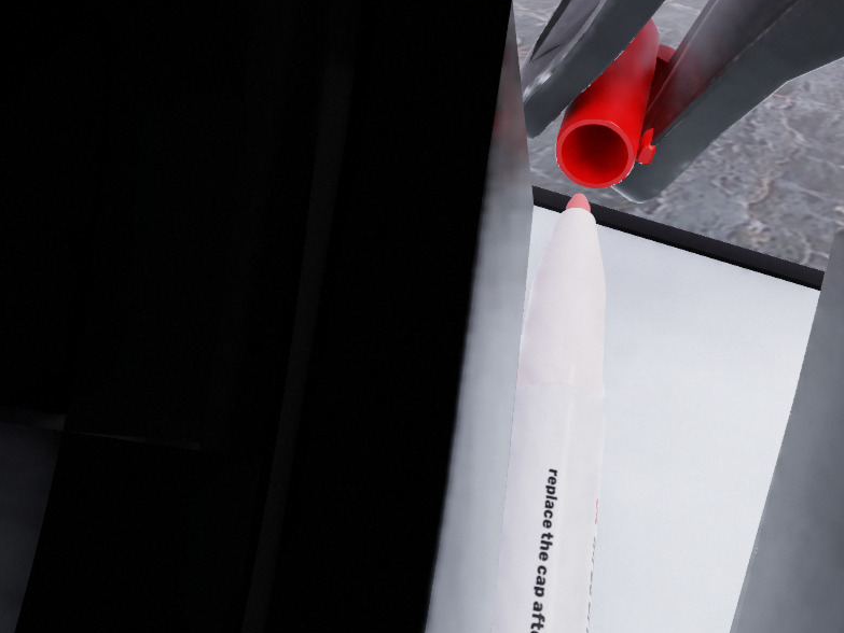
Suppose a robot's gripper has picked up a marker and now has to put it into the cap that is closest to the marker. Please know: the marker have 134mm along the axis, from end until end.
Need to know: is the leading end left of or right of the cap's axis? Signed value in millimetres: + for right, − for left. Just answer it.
0
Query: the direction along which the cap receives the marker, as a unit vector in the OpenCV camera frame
[0.18, -0.54, 0.83]
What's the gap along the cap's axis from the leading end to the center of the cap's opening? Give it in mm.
14 mm
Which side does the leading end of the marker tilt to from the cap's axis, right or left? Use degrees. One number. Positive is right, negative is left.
-5.4
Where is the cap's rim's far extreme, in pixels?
(587, 182)
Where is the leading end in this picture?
(580, 196)
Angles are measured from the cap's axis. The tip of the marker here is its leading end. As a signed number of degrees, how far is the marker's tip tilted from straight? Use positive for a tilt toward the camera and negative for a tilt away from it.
+10.1°
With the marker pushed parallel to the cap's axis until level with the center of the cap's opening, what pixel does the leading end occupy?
(594, 142)
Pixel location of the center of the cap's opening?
(594, 154)
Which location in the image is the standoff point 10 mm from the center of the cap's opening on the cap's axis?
(584, 192)
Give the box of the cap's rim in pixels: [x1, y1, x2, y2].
[561, 123, 628, 183]
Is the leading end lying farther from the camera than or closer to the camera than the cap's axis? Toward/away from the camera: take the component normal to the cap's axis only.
closer
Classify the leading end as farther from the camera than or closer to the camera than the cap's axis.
closer
